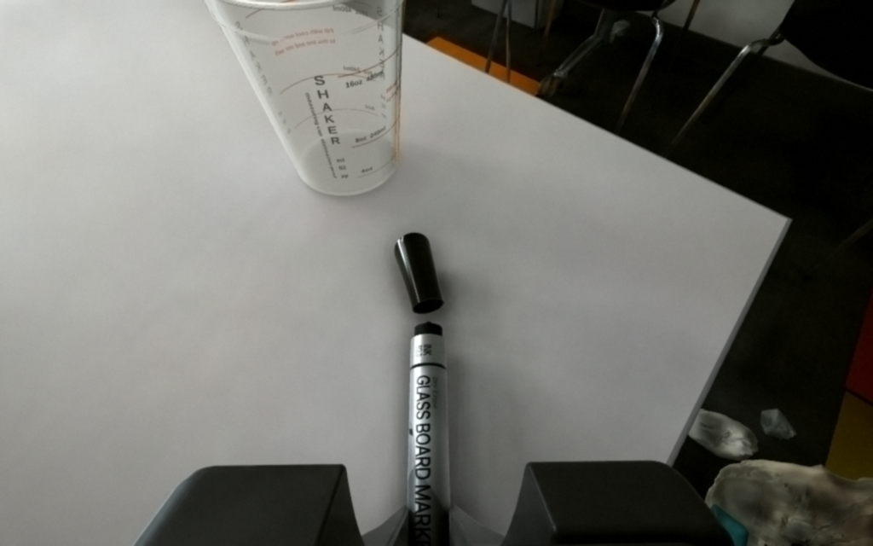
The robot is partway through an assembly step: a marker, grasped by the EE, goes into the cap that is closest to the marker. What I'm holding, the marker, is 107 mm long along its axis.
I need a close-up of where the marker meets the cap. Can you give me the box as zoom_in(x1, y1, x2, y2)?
zoom_in(370, 240, 550, 420)
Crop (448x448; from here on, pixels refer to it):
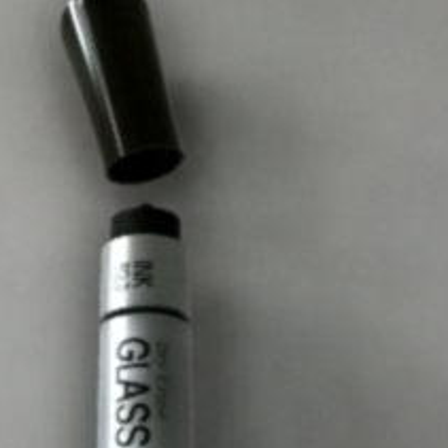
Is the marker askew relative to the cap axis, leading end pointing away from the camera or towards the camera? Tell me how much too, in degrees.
4° away
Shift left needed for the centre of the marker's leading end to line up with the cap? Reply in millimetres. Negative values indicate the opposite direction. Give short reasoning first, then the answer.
Leading end at x=145, y=204, cap at x=145, y=165
Gap along the axis ≈ 9.2 mm
Pushed straight in, it lands at x=134, y=162
Its miss has a component of 9.6 px left
Scale that way ≈ 5.06 px/mm
Offset = 9.6 / 5.06 = 1.9 mm
Final answer: -1.9
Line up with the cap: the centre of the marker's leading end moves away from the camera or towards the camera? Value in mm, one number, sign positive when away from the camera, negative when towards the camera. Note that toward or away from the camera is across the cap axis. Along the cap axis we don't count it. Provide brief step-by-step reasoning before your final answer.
Leading end at x=145, y=204, cap at x=145, y=165
Gap along the axis ≈ 9.2 mm
Pushed straight in, it lands at x=134, y=162
Its miss has a component of 6.2 px towards the camera
Scale that way ≈ 2.15 px/mm
Offset = 6.2 / 2.15 = 2.9 mm
Final answer: 2.9
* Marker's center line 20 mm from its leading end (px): x=145, y=305
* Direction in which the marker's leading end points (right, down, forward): [-0.01, -0.84, 0.54]
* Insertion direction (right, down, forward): [-0.25, -0.83, 0.49]
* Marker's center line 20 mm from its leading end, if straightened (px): x=171, y=303
